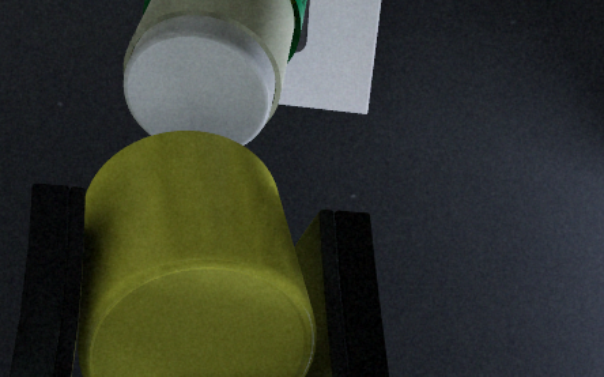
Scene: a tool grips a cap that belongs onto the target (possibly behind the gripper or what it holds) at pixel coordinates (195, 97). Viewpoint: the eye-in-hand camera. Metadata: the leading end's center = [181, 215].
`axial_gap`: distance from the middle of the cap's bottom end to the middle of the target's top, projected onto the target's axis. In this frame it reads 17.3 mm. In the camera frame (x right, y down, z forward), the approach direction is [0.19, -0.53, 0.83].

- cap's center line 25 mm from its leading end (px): [196, 331]
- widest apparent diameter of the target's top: 153 px
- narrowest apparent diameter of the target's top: 122 px
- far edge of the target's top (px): [177, 153]
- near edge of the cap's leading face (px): [204, 130]
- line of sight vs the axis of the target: 37 deg
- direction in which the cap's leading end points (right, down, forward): [-0.10, -0.43, 0.90]
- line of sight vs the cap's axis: 36 deg
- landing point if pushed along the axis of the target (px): [202, 145]
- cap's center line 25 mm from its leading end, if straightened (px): [141, 346]

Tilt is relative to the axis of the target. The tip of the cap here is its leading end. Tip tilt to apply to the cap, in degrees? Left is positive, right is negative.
-14°

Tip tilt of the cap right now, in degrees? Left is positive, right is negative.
+14°

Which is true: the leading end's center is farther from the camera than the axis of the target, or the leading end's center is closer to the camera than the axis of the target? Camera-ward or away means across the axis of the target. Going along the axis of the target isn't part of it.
farther

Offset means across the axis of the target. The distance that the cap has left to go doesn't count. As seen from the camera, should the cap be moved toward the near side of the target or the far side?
near

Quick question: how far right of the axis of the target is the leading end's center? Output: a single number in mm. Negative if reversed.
3.7

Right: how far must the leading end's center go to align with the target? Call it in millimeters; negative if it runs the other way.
-3.7

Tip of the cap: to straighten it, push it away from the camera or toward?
Toward
